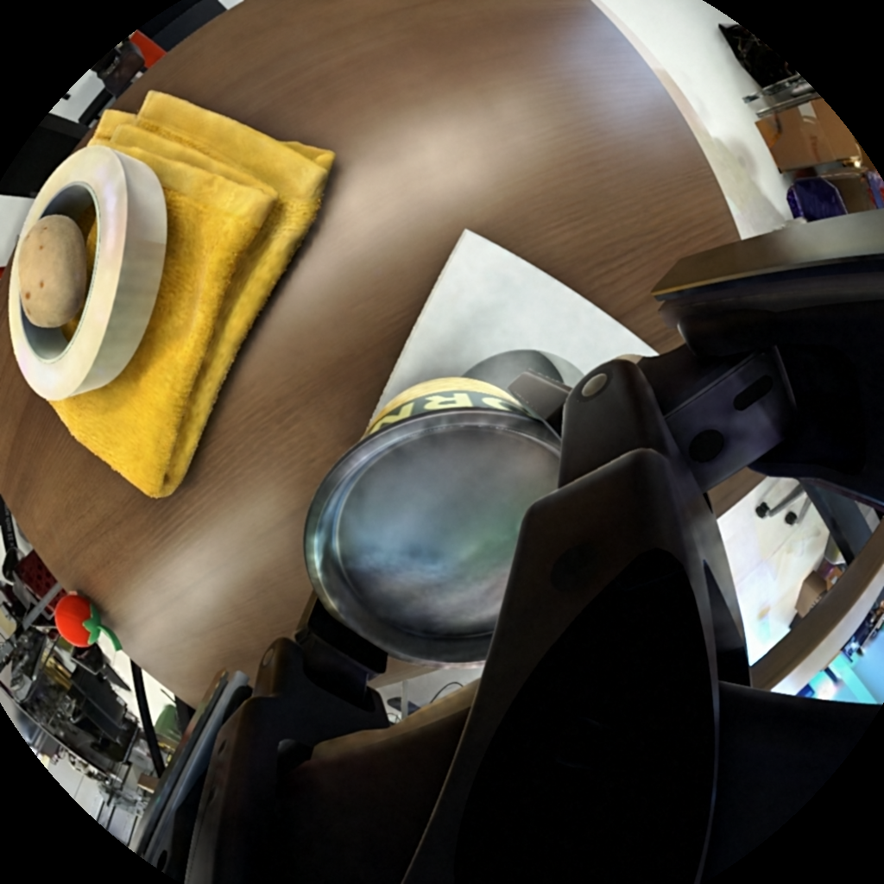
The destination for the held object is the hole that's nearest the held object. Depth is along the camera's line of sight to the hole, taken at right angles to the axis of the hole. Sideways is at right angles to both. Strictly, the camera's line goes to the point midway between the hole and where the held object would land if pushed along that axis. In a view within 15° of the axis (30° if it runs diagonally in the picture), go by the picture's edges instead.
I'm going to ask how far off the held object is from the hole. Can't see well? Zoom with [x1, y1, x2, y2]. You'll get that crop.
[190, 240, 670, 720]
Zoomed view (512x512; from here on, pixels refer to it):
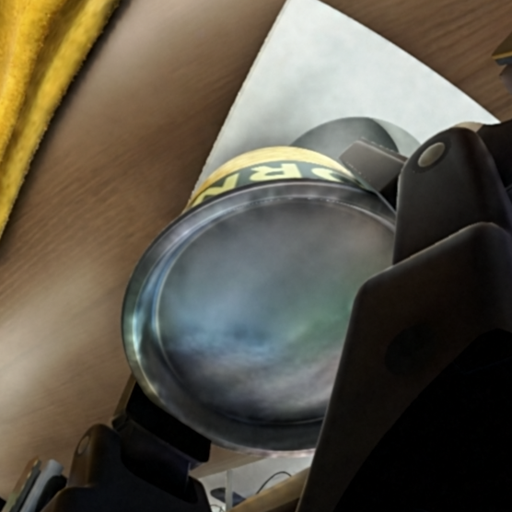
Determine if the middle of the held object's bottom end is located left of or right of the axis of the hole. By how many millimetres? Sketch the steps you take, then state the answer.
Leading end at (281, 245), hole at (355, 214)
Gap along the axis ≈ 3.6 mm
Pushed straight in, it lands at (280, 240)
Its miss has a component of 79.8 px left
Scale that way ≈ 3.05 px/mm
Offset = 79.8 / 3.05 = 26.2 mm
Answer: left, 26.2 mm
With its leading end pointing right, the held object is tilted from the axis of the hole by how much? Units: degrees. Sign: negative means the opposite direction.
1
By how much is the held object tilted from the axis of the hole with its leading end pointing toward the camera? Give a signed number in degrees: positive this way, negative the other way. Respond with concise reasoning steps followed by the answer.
If it were straight, the held object would be seen about 26° from end-on
It's seen about 22° from end-on
Its back end leans 26 - 22 = 4° toward the camera, so its leading end points away from the camera
Answer: -4
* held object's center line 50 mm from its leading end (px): (292, 337)
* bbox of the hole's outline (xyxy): [258, 116, 440, 296]
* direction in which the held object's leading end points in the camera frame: [-0.02, -0.30, 0.96]
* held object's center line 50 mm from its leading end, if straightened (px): (304, 348)
